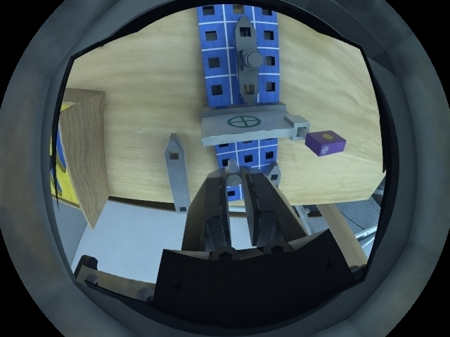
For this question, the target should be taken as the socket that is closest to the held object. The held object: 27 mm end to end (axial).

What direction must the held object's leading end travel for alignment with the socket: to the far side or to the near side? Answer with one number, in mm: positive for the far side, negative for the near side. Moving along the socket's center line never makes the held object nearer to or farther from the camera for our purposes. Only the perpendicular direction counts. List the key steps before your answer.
Leading end at (231, 160), socket at (223, 142)
Gap along the axis ≈ 27.1 mm
Pushed straight in, it lands at (227, 143)
Its miss has a component of 2.1 px to the far side
Scale that way ≈ 0.97 px/mm
Offset = 2.1 / 0.97 = 2.2 mm
So: -2.2
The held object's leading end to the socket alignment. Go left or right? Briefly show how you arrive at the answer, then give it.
Leading end at (231, 160), socket at (223, 142)
Gap along the axis ≈ 27.1 mm
Pushed straight in, it lands at (227, 143)
Its miss has a component of 3.8 px right
Scale that way ≈ 1.11 px/mm
Offset = 3.8 / 1.11 = 3.4 mm
So: left
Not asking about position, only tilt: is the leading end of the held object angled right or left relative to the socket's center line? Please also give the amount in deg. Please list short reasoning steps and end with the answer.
Leading end at (231, 160)
20 mm back along its center line: (233, 174)
If it were straight, that would be at (236, 177)
The difference has a component of 2.4 px left
At about 1.52 px/mm, that's 2.4 / 1.52 = 1.6 mm
Its tail end leans asin(1.6 / 20) = 5° that way, so its leading end points right
So: 5° right
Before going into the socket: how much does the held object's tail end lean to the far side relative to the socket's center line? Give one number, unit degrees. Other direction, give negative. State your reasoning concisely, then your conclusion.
If it were straight, the held object would be seen about 35° from end-on
It's seen about 28° from end-on
Its tail end leans 35 - 28 = 7° to the near side, so its leading end points to the far side
So: -7
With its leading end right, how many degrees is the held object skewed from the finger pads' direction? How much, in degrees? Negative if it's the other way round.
+2
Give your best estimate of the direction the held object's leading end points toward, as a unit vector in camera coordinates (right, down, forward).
[-0.01, -0.51, 0.86]
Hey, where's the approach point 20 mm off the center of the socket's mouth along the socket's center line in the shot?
(225, 154)
